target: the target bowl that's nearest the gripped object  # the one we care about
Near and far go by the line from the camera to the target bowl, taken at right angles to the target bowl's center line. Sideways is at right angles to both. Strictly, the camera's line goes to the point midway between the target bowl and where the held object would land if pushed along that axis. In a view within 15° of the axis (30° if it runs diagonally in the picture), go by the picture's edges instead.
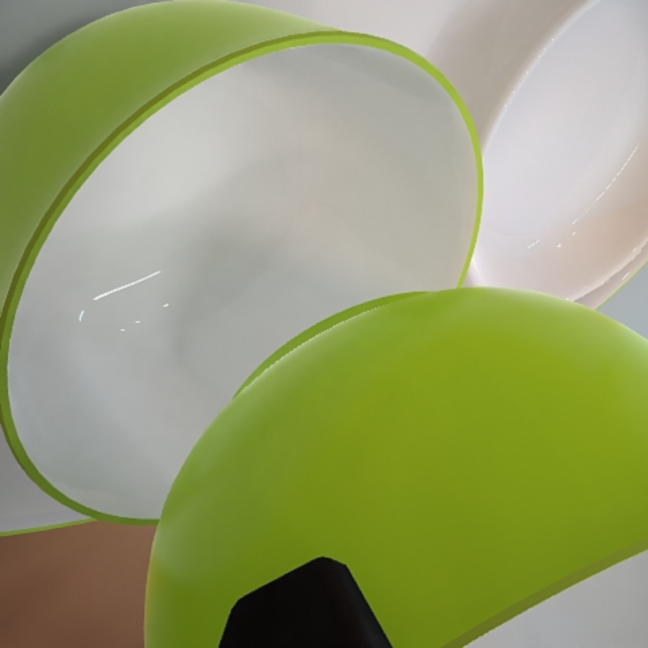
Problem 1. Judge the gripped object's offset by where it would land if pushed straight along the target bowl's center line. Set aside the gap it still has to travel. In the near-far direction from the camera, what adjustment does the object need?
Move it nearer the camera.

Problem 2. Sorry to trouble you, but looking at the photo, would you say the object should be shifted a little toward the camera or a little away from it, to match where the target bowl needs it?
toward

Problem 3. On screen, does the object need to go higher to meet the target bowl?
Yes

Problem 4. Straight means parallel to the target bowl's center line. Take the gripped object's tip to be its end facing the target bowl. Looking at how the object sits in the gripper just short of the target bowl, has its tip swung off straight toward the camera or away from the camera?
Its tip has swung 2.9° away from the camera.

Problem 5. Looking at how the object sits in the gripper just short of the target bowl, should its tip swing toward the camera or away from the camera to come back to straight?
Its tip should swing 2.9° toward the camera.

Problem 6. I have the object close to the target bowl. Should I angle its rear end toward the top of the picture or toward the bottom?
Top

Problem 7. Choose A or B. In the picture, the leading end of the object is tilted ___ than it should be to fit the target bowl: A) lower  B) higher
B

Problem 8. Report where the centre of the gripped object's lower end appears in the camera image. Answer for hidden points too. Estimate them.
(367, 405)

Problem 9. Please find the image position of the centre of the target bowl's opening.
(283, 307)

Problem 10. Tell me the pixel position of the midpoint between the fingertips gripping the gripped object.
(308, 585)

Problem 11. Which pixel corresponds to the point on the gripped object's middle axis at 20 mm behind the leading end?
(411, 488)

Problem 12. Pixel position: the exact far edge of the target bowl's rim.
(383, 400)

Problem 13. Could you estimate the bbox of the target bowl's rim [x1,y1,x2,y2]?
[9, 45, 476, 517]

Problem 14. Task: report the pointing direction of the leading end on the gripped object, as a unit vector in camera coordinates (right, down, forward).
[-0.44, -0.69, 0.57]

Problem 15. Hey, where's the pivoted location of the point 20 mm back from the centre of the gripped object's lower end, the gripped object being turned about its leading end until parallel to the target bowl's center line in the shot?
(436, 469)

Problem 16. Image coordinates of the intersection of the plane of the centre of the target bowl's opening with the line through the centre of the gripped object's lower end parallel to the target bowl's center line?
(286, 330)
